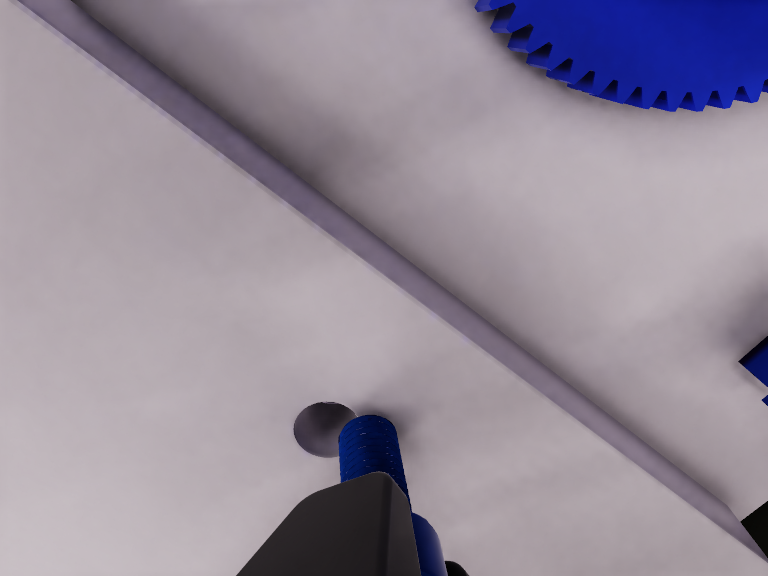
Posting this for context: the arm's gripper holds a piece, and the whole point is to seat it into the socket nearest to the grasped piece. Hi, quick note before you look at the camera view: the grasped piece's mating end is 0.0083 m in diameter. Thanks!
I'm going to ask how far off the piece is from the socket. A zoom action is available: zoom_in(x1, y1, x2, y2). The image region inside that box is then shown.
zoom_in(220, 310, 480, 570)
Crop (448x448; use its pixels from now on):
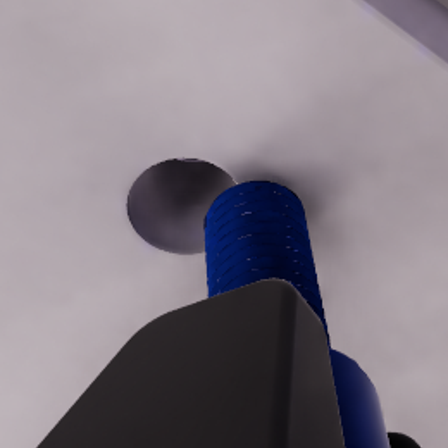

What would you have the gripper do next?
Swing the piece's tail end 4 deg left, pivoting on its leading end. Move the piece 5.6 mm left. Then slide it straight in.

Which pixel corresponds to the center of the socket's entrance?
[185, 208]

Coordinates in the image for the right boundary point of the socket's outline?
[242, 210]

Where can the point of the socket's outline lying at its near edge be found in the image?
[186, 160]

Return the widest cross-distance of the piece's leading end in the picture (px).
101 px

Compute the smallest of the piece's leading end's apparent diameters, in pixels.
84 px

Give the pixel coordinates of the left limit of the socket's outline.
[127, 207]

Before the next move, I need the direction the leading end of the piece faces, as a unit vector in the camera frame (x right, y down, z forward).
[-0.09, -0.39, 0.92]

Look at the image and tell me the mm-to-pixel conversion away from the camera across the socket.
10.2

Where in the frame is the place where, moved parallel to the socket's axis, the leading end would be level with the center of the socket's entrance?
[254, 209]
